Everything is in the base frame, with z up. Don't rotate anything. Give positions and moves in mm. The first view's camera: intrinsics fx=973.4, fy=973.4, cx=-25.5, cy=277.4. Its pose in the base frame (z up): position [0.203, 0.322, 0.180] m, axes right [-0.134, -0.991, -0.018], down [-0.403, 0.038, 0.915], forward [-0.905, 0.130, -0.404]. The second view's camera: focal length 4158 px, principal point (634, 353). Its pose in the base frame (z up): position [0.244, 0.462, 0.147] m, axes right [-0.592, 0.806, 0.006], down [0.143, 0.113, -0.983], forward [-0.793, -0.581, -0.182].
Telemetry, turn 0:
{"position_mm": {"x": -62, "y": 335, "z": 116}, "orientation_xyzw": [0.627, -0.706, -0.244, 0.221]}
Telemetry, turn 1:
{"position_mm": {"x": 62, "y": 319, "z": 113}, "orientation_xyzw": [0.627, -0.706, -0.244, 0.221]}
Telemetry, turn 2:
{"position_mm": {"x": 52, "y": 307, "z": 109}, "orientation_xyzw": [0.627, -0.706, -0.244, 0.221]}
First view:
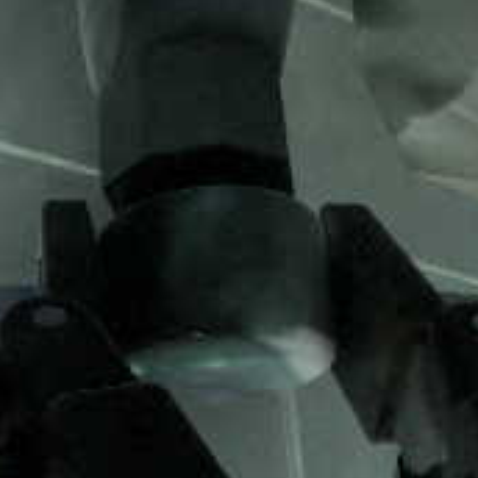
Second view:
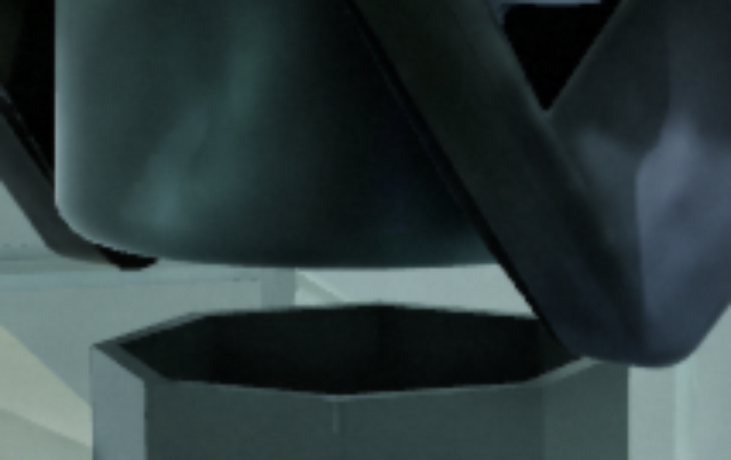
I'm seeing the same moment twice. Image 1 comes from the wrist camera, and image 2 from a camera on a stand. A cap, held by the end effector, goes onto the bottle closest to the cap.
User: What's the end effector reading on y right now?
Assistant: 307 mm
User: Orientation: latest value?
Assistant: [0.627, -0.706, -0.244, 0.221]
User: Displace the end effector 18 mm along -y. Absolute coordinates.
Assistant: {"x": 52, "y": 289, "z": 109}
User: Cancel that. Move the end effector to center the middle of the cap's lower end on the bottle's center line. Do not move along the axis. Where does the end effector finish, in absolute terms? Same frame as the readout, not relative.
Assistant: {"x": 53, "y": 307, "z": 109}
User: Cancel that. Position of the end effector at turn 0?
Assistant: {"x": -62, "y": 335, "z": 116}
